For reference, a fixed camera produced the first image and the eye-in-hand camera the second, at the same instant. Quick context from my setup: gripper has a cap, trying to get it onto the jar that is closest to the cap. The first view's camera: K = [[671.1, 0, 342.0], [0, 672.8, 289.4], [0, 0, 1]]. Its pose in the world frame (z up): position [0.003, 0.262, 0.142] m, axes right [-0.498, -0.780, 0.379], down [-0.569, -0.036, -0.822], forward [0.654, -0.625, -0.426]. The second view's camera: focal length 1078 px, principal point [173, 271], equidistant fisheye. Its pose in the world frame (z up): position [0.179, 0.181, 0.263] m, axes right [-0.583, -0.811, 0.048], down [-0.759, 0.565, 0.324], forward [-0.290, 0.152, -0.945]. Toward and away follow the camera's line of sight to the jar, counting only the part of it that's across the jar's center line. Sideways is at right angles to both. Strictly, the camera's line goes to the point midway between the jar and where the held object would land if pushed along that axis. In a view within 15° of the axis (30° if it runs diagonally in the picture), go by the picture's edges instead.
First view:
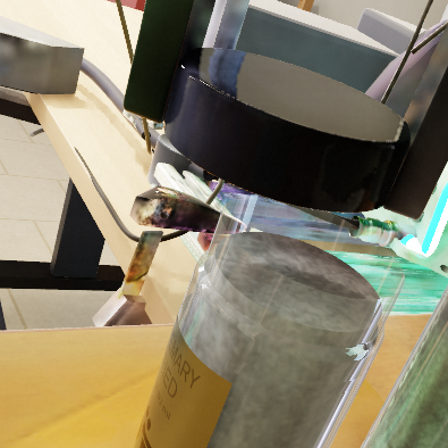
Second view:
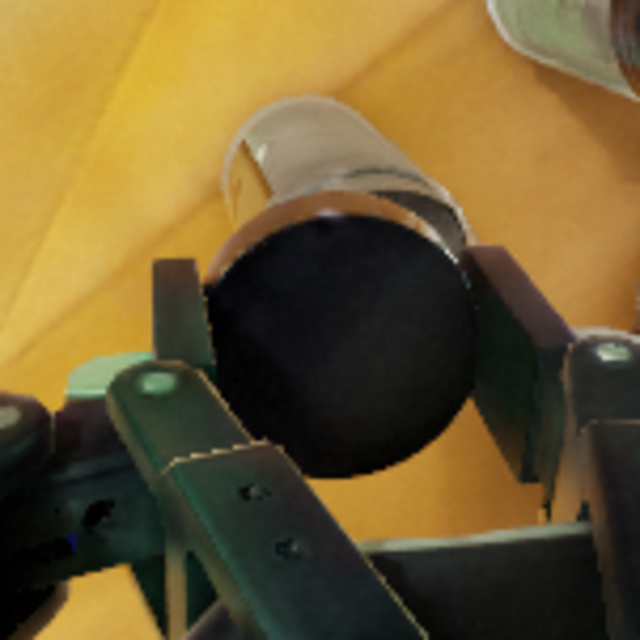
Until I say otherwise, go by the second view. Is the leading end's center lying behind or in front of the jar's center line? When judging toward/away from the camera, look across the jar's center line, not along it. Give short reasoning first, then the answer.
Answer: The second view: leading end at [331, 322], jar at [376, 282]
The first view: leading end at [281, 157], jar at [301, 277]
Let g be the gap along the axis, d the offset away from the second view's camera, and s the offset to the right in the second view
s ≈ -10.2 mm
In the second view it looks 1.4 mm out along the axis: 0.4 g + 0.91 d + 0.06 s = 1.4
In the first view it looks 19.6 mm out along the axis: 0.9 g - 0.35 d + 0.25 s = 19.6
Solving: g = 21.8 mm, d = -7.4 mm
=> In front

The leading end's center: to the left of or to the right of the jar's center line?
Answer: Left

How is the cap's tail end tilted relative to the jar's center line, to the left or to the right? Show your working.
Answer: Leading end at [331, 322]
10 mm back along its center line: [339, 348]
If it were straight, that would be at [343, 346]
The difference has a component of 4.2 px to the left
At about 6.51 px/mm, that's 4.2 / 6.51 = 0.6 mm
Its tail end leans asin(0.6 / 10) = 3° that way, so its leading end points to the right
=> Left
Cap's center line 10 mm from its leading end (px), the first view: [296, 107]
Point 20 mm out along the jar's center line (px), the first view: [337, 191]
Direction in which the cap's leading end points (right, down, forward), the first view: [-0.32, 0.83, 0.46]
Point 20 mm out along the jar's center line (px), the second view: [402, 322]
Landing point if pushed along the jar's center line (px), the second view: [309, 278]
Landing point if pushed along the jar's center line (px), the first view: [245, 253]
